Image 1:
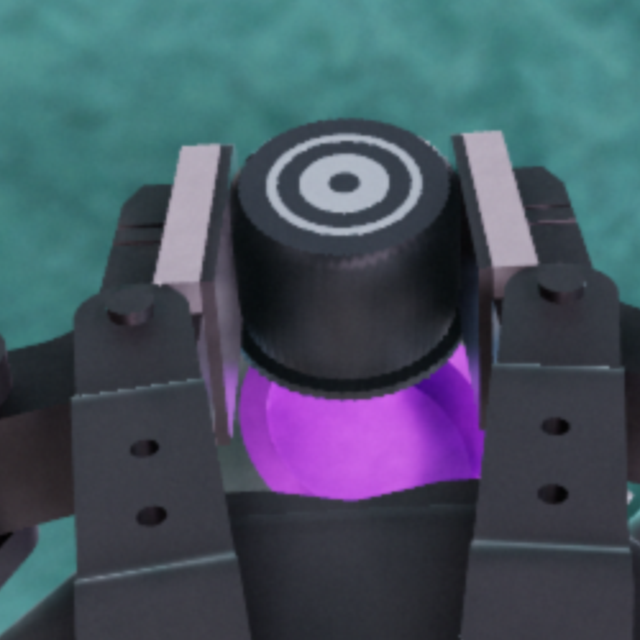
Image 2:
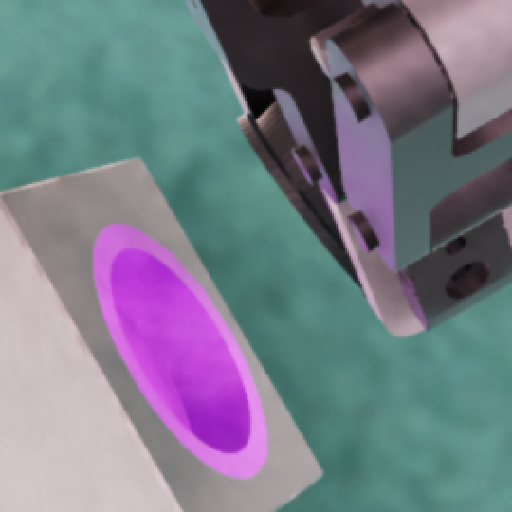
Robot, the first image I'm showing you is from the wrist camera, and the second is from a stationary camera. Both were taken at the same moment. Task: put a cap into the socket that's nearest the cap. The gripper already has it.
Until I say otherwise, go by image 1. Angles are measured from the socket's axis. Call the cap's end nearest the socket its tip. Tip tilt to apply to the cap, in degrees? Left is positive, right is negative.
+14°
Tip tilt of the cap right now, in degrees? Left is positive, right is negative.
-14°
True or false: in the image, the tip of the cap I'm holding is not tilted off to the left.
True
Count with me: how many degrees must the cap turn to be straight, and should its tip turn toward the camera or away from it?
2 degrees, away from the camera.
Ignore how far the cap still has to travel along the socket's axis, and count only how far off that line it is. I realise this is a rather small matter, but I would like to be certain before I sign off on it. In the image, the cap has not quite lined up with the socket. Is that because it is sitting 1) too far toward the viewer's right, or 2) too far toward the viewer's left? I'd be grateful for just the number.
2
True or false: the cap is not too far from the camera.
True
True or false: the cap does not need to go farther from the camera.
False
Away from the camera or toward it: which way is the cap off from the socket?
toward
